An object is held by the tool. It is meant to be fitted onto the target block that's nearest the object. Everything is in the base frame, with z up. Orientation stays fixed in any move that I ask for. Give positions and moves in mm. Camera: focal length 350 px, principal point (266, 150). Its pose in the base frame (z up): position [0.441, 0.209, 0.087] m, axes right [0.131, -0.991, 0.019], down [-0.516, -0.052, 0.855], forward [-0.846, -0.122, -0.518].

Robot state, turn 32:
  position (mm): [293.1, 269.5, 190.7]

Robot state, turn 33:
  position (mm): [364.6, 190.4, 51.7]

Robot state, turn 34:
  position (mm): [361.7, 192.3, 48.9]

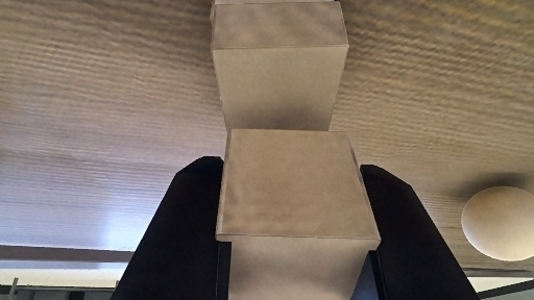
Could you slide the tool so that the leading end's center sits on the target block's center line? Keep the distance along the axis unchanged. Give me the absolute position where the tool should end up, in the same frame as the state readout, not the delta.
[363.7, 194.2, 48.9]
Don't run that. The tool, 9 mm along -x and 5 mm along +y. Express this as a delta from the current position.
[-9.0, 5.0, 0.0]
